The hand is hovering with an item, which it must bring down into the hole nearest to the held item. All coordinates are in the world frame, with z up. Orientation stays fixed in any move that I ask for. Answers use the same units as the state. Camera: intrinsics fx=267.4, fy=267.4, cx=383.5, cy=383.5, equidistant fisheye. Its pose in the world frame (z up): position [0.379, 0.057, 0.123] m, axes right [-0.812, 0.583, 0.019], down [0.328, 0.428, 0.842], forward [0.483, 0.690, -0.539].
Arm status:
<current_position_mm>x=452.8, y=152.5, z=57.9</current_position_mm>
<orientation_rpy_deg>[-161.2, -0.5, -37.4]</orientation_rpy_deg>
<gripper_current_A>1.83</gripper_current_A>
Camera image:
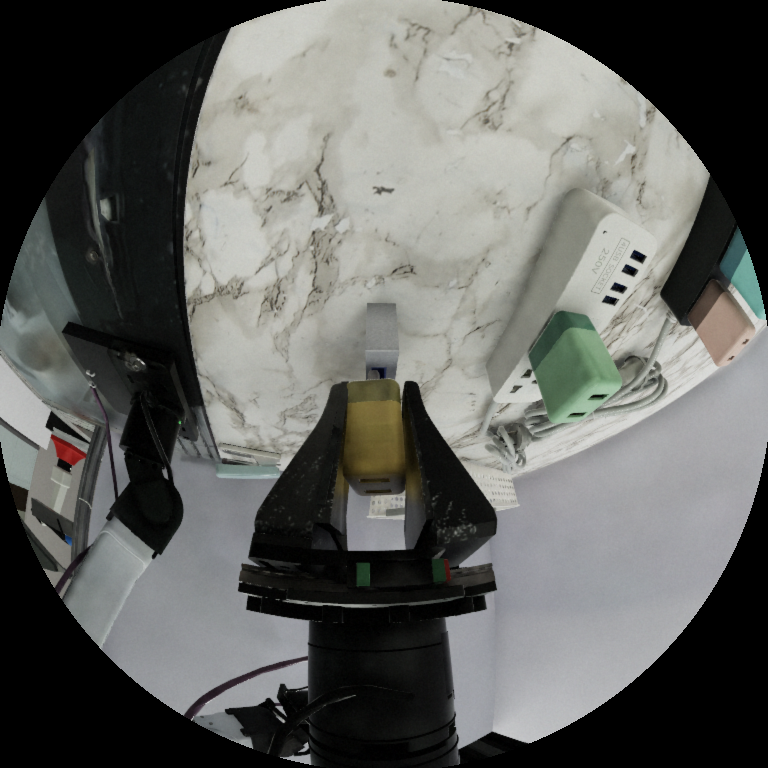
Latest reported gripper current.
1.83 A

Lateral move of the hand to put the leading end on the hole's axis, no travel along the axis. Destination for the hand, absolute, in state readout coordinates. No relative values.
x=451.0, y=153.7, z=57.9

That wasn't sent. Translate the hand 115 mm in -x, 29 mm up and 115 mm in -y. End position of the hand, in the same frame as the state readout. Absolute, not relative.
x=337.8, y=37.5, z=86.9
